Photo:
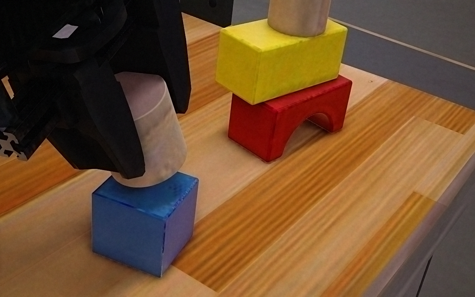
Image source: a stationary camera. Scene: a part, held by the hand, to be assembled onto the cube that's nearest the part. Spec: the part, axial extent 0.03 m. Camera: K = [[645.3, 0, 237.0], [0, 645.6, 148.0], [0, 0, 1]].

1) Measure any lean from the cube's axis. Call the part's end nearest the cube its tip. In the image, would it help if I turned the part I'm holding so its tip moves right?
No

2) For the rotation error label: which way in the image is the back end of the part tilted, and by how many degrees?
Left, 17°

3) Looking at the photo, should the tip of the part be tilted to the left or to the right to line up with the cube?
To the left.

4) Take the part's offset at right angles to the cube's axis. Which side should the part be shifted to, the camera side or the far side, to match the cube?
The camera side, 2.0 mm.

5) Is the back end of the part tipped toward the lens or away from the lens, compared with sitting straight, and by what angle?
Toward the lens, 10°

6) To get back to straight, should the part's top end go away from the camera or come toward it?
Away

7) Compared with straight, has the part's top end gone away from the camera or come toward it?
Toward
